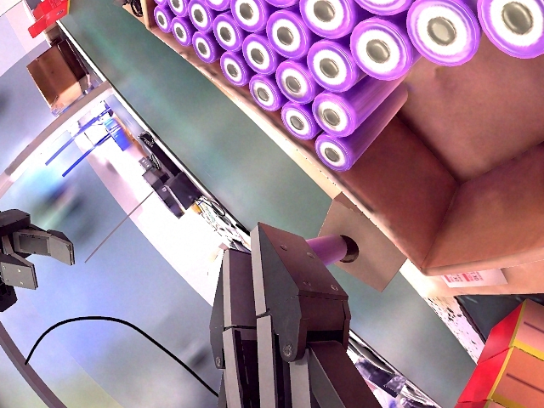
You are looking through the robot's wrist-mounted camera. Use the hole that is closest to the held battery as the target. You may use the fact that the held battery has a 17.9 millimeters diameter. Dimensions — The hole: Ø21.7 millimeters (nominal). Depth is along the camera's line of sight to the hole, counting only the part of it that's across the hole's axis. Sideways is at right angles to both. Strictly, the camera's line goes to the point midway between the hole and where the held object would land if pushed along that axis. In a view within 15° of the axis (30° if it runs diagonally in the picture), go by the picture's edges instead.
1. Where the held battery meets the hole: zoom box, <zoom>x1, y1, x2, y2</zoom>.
<zoom>290, 210, 390, 310</zoom>
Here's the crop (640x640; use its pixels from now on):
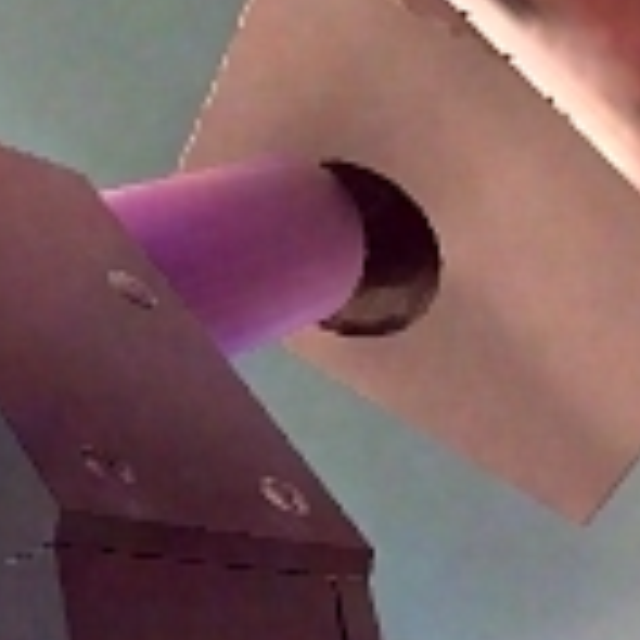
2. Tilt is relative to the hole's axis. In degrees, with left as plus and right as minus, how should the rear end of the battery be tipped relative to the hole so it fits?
-16°
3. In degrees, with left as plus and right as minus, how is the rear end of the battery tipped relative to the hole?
+16°
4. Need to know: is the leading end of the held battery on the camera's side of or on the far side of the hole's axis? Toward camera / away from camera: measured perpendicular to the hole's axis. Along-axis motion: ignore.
Camera's side
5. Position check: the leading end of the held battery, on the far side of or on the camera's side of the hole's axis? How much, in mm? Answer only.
Camera's side, 1.2 mm
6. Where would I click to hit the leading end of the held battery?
(291, 239)
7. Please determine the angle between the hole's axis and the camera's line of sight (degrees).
38 degrees
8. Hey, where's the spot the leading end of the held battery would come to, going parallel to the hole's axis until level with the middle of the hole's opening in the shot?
(311, 214)
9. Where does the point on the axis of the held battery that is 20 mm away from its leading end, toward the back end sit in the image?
(190, 272)
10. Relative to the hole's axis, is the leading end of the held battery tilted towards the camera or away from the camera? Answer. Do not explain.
Away
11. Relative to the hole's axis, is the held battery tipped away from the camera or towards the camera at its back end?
Towards
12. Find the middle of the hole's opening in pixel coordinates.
(344, 251)
